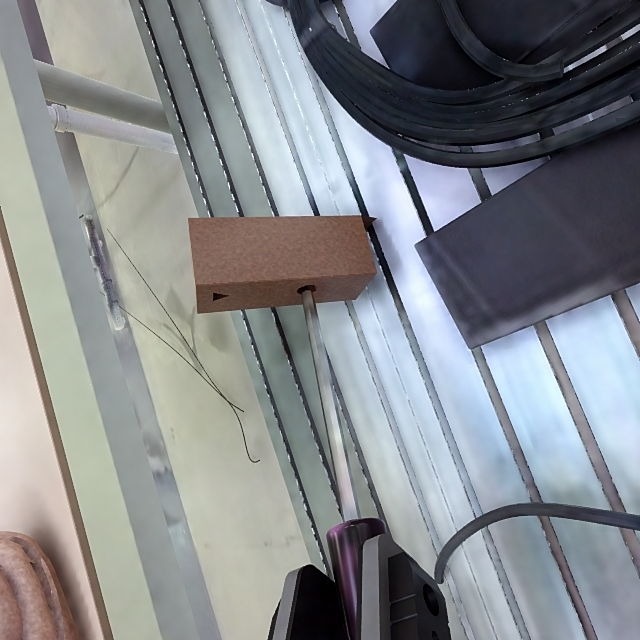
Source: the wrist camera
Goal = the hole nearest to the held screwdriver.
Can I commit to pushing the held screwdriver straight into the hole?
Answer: No. Tilt the held screwdriver's rear end 19° away from the viewer, pivoting on its leading end. Shift the held screwdriver 2.5 mm away from the viewer. Then push it straight in.

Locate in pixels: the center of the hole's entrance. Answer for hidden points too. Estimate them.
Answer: [307, 289]

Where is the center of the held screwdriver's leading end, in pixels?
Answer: [307, 294]

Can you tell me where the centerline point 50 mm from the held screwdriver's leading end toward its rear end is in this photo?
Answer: [325, 385]

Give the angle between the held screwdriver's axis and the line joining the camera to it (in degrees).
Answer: 48°

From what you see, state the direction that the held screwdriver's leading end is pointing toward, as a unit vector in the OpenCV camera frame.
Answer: [-0.17, -0.77, 0.62]

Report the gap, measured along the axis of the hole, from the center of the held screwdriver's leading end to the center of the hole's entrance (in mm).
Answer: 3.5 mm

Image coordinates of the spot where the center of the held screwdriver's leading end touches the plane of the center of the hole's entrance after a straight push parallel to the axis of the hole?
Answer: [305, 287]
